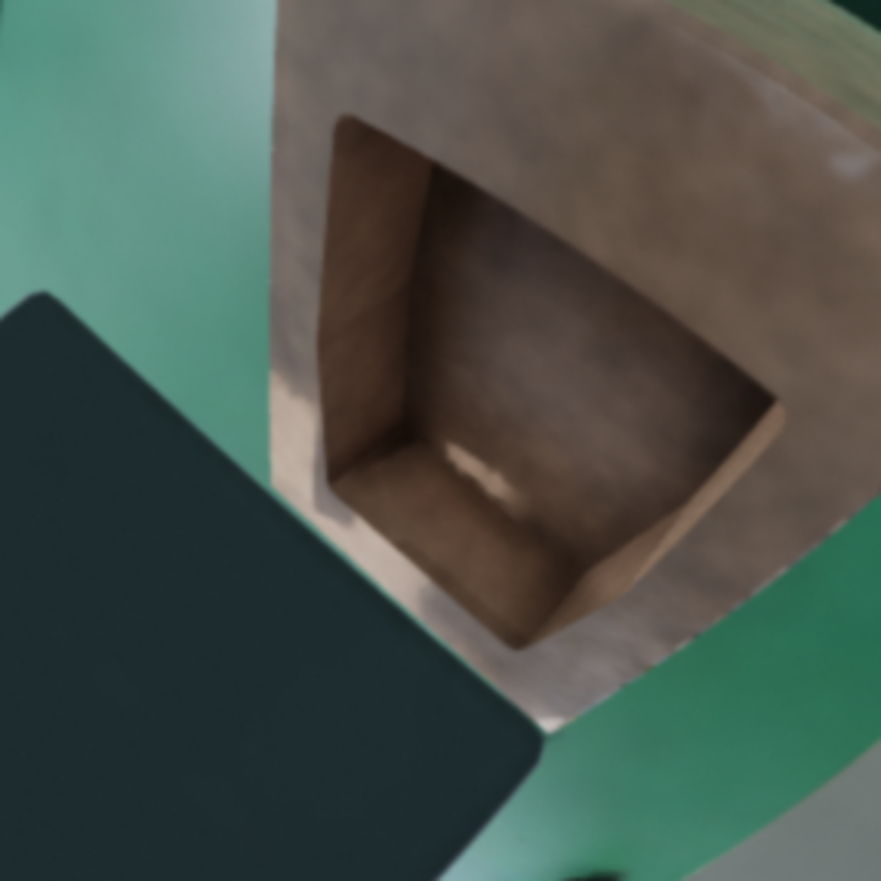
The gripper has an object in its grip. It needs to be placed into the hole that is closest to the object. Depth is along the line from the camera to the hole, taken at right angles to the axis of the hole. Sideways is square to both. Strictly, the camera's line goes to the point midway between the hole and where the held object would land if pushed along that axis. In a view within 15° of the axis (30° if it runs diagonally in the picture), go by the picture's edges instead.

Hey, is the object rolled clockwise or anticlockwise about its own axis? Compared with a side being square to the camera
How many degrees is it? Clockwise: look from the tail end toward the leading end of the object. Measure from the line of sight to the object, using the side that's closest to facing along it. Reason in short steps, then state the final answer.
Across its leading end, its midline runs from (141, 467) to (471, 772)
Square to the camera, that would run from (131, 445) to (456, 770)
So it's rolled about 14° anticlockwise
Answer: Anticlockwise, 14°
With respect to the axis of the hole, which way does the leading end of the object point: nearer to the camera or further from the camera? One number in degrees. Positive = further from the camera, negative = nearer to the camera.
-7
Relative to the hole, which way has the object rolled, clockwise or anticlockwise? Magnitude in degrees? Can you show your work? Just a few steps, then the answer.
Across its leading end, its midline runs from (141, 467) to (471, 772)
Matched to the hole, that would run from (141, 467) to (471, 772)
So it's rolled about 0°
Answer: 0°
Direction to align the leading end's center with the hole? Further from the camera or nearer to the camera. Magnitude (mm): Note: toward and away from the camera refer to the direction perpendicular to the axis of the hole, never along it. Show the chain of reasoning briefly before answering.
Leading end at (290, 611), hole at (465, 451)
Gap along the axis ≈ 27.7 mm
Pushed straight in, it lands at (468, 449)
Its miss has a component of 3.6 px nearer to the camera
Scale that way ≈ 4.91 px/mm
Offset = 3.6 / 4.91 = 0.7 mm
Answer: Further, 0.7 mm
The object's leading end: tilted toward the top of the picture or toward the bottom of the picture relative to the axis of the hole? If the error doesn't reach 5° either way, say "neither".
neither
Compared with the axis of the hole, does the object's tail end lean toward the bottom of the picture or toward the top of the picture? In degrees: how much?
Down, 3°
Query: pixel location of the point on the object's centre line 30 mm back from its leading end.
(72, 825)
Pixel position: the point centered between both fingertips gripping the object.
(220, 760)
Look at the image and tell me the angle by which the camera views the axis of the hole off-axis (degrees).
56°
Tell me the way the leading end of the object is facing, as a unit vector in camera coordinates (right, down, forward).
[0.68, -0.66, 0.33]
